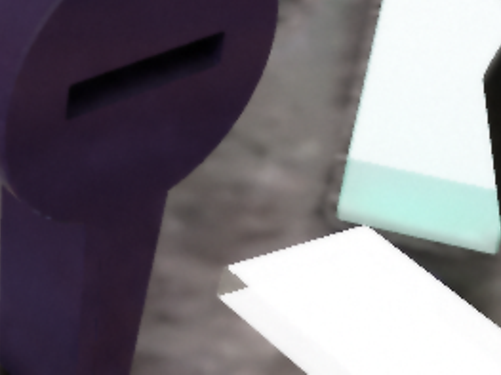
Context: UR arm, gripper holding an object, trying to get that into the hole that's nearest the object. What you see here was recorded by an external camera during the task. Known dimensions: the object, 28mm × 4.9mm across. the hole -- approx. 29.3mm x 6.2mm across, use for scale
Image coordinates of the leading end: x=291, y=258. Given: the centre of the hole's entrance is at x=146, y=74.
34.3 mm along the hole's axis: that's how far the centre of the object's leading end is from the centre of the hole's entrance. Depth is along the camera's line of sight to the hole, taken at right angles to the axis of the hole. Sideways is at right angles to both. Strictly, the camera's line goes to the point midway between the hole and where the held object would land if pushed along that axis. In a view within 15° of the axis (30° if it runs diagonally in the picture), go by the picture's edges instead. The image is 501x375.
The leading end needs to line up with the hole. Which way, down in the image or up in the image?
up
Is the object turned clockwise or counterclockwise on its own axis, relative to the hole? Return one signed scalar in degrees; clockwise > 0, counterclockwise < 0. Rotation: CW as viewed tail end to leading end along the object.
7.9
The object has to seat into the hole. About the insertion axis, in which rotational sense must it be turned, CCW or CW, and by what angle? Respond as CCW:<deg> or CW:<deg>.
CCW:7.9
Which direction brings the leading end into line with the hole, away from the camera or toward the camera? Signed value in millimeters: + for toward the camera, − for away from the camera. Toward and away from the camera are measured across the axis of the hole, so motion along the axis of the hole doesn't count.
7
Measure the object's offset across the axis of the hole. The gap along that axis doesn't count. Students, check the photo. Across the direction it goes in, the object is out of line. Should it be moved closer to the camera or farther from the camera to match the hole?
Closer
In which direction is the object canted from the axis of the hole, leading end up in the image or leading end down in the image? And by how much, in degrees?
down, 0.5 deg
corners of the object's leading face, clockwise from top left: x=221, y=265, x=365, y=222, x=357, y=251, x=213, y=295
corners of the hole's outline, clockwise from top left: x=69, y=85, x=225, y=30, x=219, y=64, x=65, y=121
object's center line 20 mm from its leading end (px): x=393, y=341
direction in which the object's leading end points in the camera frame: [-0.59, -0.44, 0.67]
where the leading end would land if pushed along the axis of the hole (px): x=136, y=130
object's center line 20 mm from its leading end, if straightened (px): x=392, y=342
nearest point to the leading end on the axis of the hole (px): x=304, y=200
